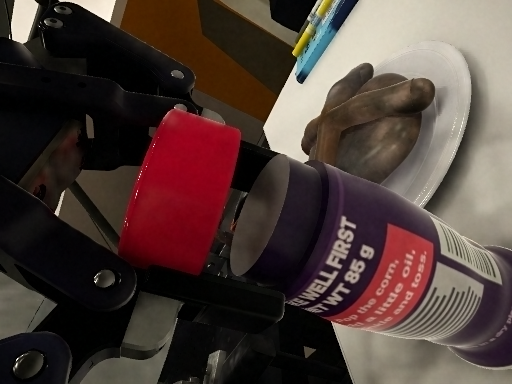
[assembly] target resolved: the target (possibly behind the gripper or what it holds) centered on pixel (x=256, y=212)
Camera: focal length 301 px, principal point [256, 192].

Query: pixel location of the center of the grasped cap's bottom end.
[213, 206]
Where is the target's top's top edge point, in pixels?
[279, 153]
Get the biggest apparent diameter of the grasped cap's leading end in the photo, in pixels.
166 px
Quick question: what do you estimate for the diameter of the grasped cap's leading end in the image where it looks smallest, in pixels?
17 px
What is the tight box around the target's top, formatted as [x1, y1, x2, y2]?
[230, 153, 288, 276]
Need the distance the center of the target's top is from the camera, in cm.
9.9 cm
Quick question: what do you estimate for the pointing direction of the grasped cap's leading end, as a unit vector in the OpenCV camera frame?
[0.93, 0.30, 0.21]
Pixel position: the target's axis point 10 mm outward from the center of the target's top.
[228, 201]
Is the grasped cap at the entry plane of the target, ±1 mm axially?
No
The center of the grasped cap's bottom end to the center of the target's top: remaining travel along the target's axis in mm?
14 mm
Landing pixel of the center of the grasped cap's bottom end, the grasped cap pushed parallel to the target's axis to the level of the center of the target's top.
[253, 222]
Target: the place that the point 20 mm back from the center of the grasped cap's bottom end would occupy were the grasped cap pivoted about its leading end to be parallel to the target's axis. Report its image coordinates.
[151, 182]
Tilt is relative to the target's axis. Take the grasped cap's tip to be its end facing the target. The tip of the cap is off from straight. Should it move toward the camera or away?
away
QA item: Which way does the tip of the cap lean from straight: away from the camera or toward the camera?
The tip leans 3° toward the camera.
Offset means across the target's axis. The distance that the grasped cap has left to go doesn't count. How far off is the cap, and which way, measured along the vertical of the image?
3 mm toward the bottom
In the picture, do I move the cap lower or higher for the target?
Move it higher in the picture.
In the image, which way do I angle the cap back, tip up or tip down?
Tip down
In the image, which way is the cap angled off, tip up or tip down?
Tip up
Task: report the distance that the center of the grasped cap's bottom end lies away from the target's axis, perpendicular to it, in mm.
3 mm
